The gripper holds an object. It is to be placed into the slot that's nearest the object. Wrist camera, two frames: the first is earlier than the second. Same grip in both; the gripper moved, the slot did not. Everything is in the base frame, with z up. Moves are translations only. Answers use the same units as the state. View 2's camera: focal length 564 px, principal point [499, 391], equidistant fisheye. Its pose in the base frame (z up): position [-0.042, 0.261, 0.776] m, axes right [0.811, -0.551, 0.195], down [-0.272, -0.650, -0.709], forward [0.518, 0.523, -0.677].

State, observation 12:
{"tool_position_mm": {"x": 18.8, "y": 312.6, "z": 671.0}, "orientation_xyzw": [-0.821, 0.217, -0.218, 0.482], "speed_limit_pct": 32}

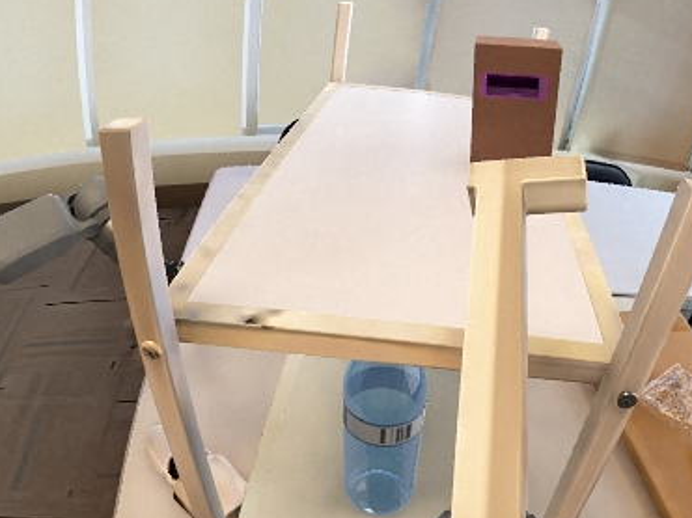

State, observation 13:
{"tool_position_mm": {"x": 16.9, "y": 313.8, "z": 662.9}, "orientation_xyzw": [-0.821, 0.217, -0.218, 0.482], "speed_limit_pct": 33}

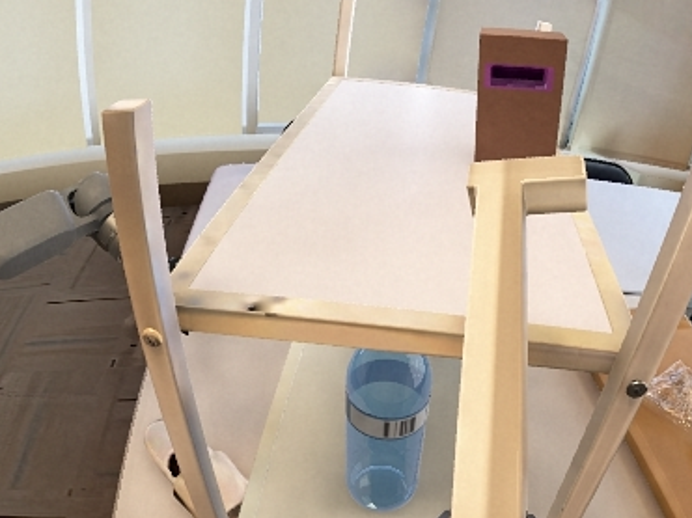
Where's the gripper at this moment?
{"x": 16.9, "y": 313.8, "z": 662.9}
